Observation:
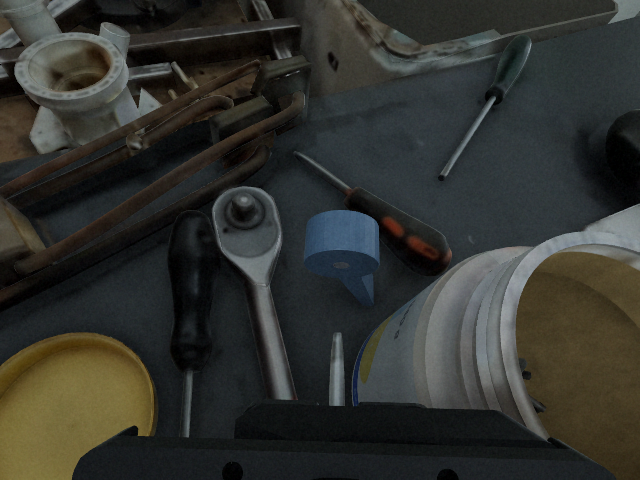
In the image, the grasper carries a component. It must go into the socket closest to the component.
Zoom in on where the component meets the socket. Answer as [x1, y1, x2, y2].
[240, 230, 410, 400]
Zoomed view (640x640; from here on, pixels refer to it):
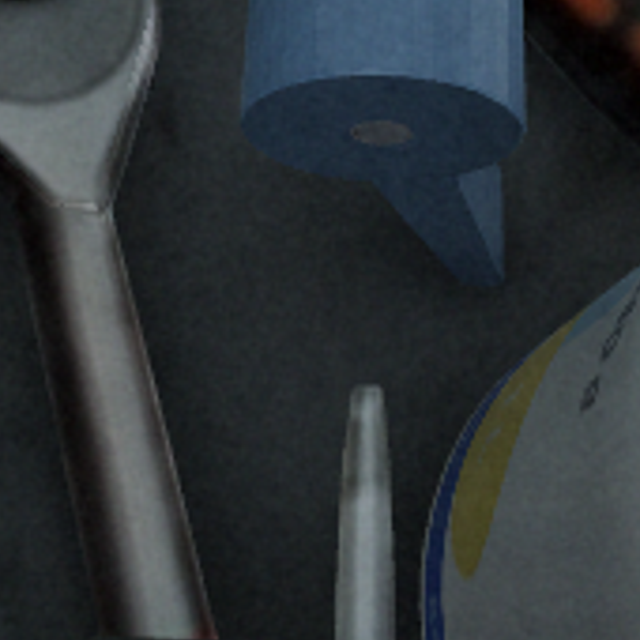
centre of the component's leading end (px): [367, 384]
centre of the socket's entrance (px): [381, 133]
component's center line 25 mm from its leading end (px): [364, 600]
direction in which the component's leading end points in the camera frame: [0.03, -0.96, 0.29]
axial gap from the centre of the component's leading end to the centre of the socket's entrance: 3.46 cm
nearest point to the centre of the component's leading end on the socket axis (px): [373, 388]
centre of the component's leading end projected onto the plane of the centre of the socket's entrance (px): [375, 127]
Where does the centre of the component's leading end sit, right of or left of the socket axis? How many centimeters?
left, 0.08 cm
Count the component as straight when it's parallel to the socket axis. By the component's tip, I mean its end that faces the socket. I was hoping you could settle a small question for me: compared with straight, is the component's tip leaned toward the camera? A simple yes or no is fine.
Yes
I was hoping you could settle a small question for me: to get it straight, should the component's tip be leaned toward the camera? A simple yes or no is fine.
No
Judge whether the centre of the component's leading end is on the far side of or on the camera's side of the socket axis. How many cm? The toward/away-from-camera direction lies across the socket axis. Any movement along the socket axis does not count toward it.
camera's side, 0.20 cm
